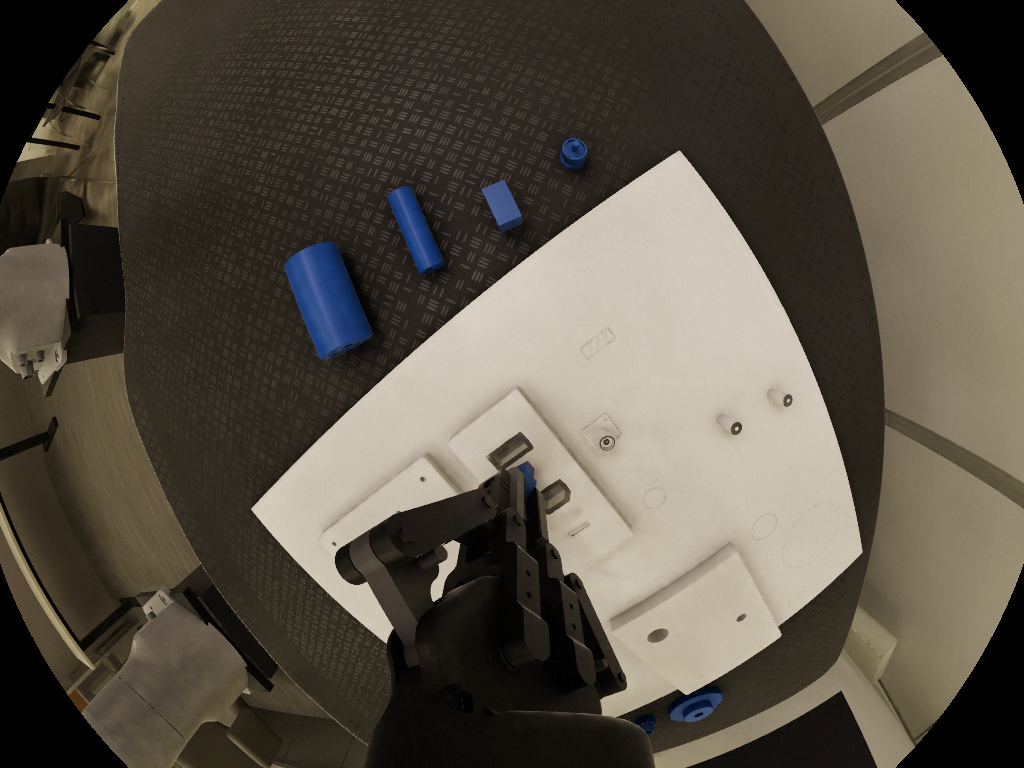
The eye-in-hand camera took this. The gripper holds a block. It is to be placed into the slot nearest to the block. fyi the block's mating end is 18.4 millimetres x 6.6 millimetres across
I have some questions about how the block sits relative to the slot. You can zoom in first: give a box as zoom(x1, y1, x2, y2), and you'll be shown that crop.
zoom(470, 420, 570, 520)
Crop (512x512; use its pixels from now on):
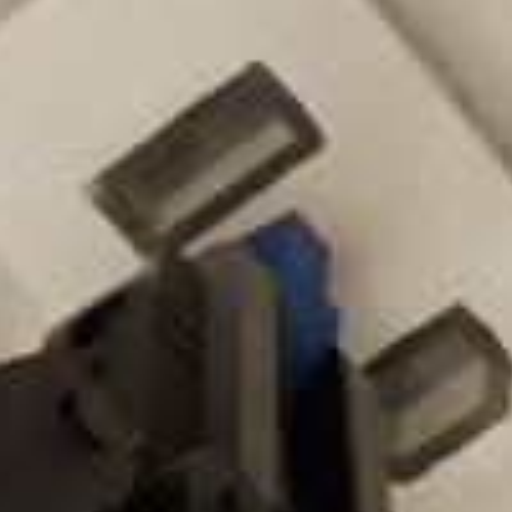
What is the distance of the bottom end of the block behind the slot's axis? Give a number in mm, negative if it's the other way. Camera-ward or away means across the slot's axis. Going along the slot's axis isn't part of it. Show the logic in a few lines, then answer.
Leading end at (244, 264), slot at (205, 165)
Gap along the axis ≈ 4.2 mm
Pushed straight in, it lands at (245, 248)
Its miss has a component of 78.8 px away from the viewer
Scale that way ≈ 8.58 px/mm
Offset = 78.8 / 8.58 = 9.2 mm
Answer: 9.2
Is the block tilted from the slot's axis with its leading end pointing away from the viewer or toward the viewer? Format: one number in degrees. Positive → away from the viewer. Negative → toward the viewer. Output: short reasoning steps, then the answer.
Leading end at (244, 264)
10 mm back along its center line: (231, 328)
If it were straight, that would be at (242, 305)
The difference has a component of 25.6 px away from the viewer
At about 8.8 px/mm, that's 25.6 / 8.8 = 2.9 mm
Its rear end leans asin(2.9 / 10) = 17° that way, so its leading end points toward the viewer
Answer: -17
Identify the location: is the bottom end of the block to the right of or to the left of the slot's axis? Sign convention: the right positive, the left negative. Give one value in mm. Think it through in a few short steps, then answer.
Leading end at (244, 264), slot at (205, 165)
Gap along the axis ≈ 4.2 mm
Pushed straight in, it lands at (245, 248)
Its miss has a component of 48.8 px to the right
Scale that way ≈ 9.36 px/mm
Offset = 48.8 / 9.36 = 5.2 mm
Answer: 5.2
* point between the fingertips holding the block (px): (222, 397)
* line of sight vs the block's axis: 42°
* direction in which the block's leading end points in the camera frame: [0.14, -0.46, 0.88]
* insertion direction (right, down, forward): [0.04, -0.19, 0.98]
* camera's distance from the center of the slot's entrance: 20.4 cm
